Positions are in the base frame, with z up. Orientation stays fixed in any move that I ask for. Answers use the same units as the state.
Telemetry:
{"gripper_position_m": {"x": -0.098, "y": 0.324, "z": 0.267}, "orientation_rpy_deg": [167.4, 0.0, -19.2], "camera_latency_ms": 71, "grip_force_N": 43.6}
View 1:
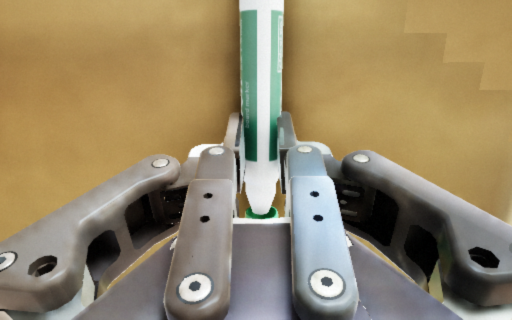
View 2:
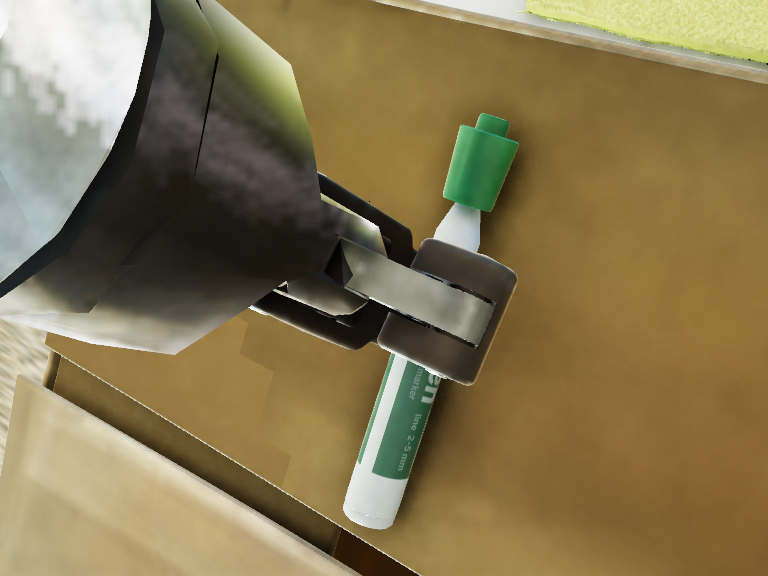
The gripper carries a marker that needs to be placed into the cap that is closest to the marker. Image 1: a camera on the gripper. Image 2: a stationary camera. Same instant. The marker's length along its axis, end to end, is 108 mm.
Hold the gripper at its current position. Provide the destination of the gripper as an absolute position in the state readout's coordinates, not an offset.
{"x": -0.098, "y": 0.324, "z": 0.267}
